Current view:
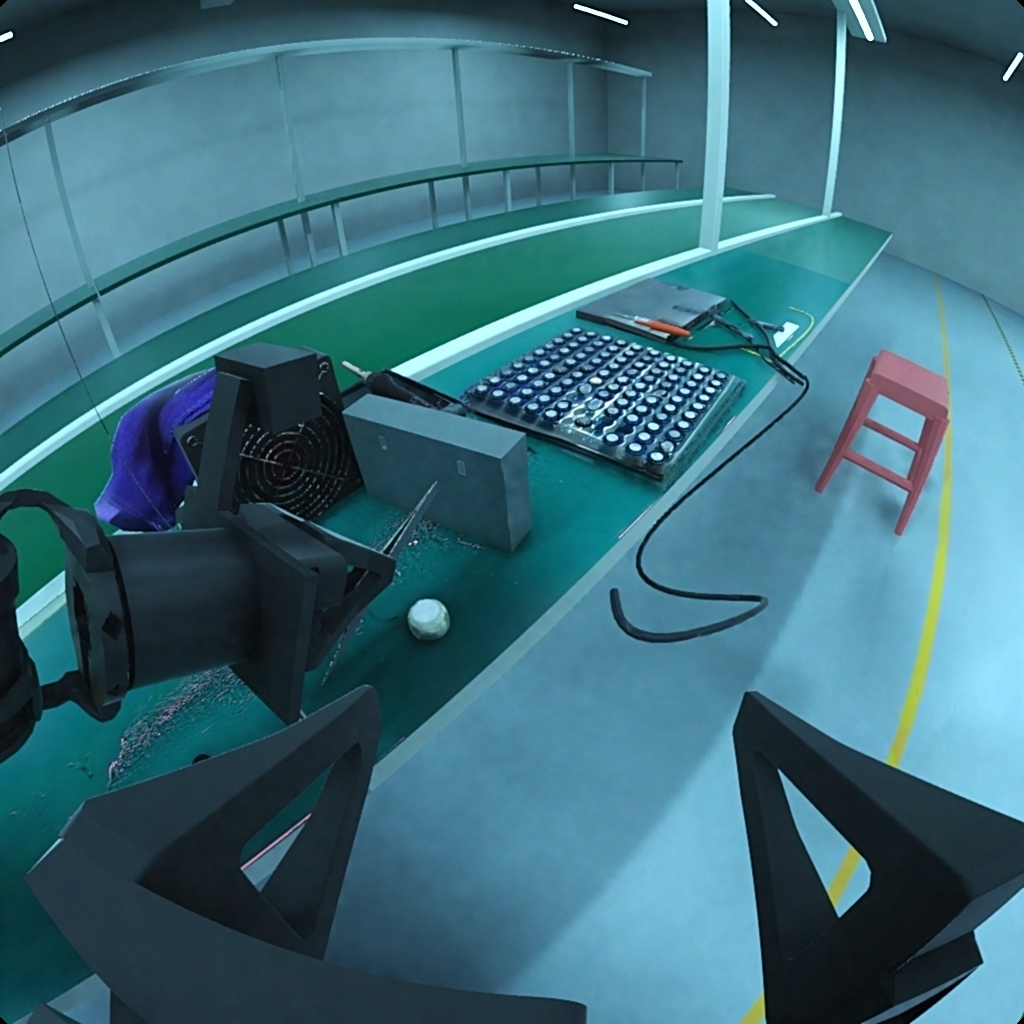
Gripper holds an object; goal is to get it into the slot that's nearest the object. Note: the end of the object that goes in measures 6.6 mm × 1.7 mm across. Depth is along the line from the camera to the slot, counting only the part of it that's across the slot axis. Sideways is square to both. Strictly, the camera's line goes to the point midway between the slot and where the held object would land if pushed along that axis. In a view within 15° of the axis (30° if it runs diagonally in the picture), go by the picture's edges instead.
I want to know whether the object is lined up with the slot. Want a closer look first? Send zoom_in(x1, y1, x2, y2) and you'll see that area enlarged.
zoom_in(380, 440, 480, 540)
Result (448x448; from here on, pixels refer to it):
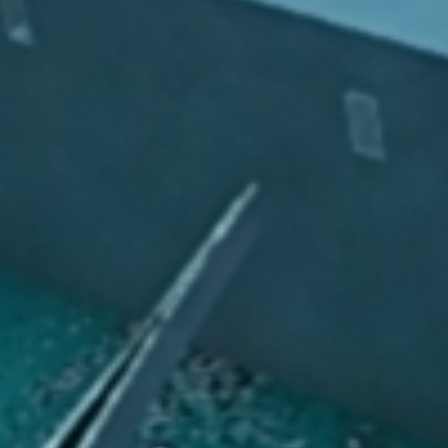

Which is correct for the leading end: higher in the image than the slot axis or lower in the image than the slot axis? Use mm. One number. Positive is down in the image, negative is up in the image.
-2.8

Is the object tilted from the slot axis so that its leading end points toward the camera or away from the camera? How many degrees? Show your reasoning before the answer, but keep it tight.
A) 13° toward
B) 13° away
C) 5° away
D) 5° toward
If it were straight, the object would be seen about 56° from end-on
It's seen about 69° from end-on
Its rear end leans 69 - 56 = 13° away from the camera, so its leading end points toward the camera
So: A

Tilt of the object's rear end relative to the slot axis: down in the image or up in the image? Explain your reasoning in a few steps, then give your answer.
Leading end at (261, 195)
30 mm back along its center line: (139, 375)
If it were straight, that would be at (120, 333)
The difference has a component of 43.5 px down in the image
At about 7.82 px/mm, that's 43.5 / 7.82 = 5.6 mm
Its rear end leans asin(5.6 / 30) = 11° that way, so its leading end points up in the image
So: down

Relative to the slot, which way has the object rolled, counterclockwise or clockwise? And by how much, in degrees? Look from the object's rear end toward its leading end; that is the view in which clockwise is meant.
Can't tell exactly from this view: probably between 18° clockwise and 19° counterclockwise. I'd look again from closer, or from another side.

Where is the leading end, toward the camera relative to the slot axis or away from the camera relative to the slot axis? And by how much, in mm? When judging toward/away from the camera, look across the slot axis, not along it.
away, 2.0 mm
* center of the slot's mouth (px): (363, 124)
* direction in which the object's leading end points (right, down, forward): [0.47, -0.79, 0.39]
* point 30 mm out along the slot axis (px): (232, 253)
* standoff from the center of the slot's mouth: 19.1 mm
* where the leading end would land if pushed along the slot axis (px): (343, 116)
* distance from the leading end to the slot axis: 3.4 mm
